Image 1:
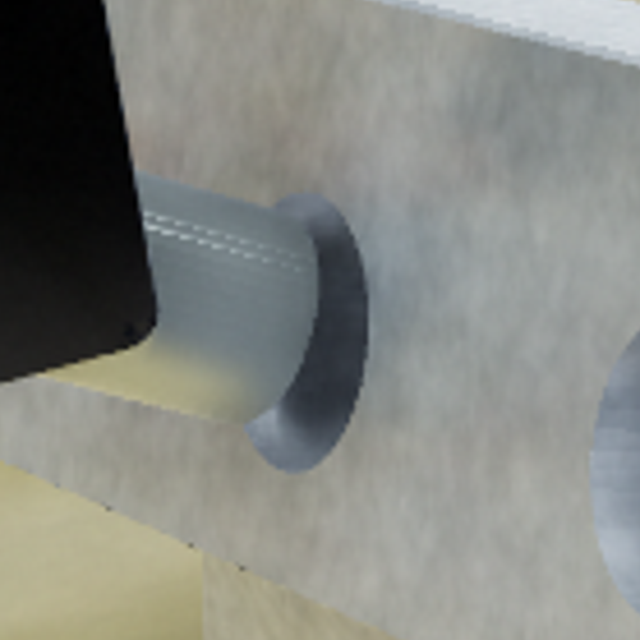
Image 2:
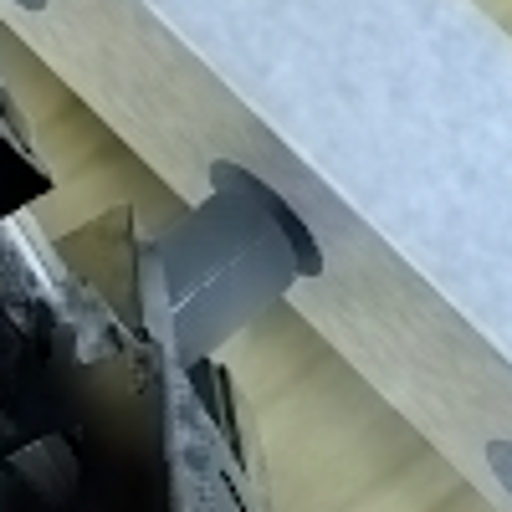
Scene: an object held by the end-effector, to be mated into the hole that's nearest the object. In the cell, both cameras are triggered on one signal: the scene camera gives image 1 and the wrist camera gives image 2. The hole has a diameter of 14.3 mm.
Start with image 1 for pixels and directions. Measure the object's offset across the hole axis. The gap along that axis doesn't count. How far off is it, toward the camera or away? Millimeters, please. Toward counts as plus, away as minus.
+0.7 mm
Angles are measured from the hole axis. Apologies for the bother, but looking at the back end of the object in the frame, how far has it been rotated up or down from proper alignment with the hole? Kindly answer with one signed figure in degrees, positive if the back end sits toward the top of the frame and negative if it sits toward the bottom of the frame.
+11°
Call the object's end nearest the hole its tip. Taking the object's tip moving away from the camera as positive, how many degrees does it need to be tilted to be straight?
3°
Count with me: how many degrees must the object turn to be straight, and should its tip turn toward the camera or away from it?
3 degrees, away from the camera.
